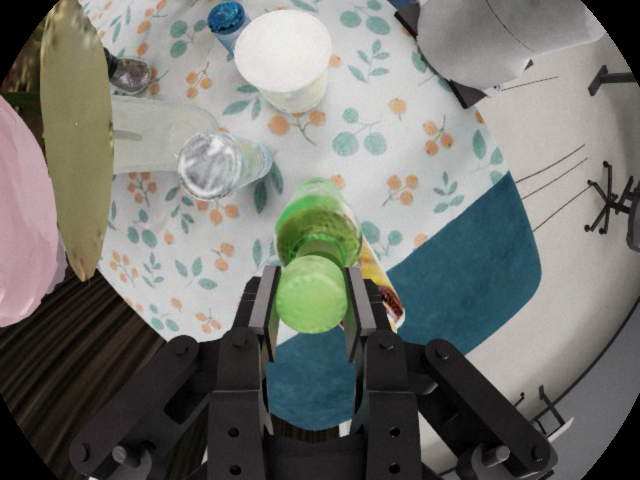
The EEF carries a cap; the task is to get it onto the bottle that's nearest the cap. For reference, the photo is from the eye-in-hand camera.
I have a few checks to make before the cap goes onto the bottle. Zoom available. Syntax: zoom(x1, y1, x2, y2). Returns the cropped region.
zoom(230, 200, 370, 340)
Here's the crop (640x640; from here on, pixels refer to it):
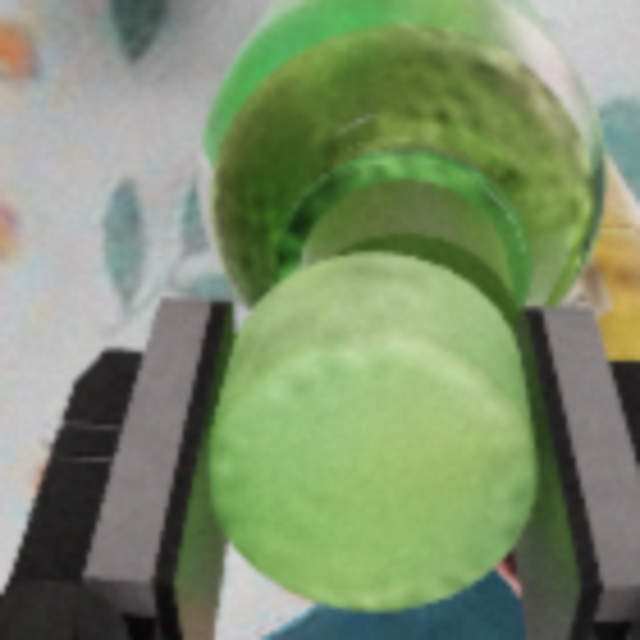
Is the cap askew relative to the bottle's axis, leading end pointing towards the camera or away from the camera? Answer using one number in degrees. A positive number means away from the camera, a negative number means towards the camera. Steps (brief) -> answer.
If it were straight, the cap would be seen about 30° from end-on
It's seen about 30° from end-on
Its rear end leans 30 - 30 = 0°
So: 0
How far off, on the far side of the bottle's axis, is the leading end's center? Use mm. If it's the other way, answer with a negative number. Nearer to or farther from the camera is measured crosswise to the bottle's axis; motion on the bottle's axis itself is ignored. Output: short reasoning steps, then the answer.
Leading end at (375,388), bottle at (404,341)
Gap along the axis ≈ 14.9 mm
Pushed straight on, it lands at (377,320)
Its miss has a component of 20.5 px towards the camera
Scale that way ≈ 7.97 px/mm
Offset = 20.5 / 7.97 = 2.6 mm
So: -2.6
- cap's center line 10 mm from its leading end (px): (373,441)
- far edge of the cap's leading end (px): (376,507)
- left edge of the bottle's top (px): (287,340)
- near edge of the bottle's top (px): (405,232)
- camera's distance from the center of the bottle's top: 12.5 cm
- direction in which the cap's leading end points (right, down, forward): [0.00, -0.33, 0.95]
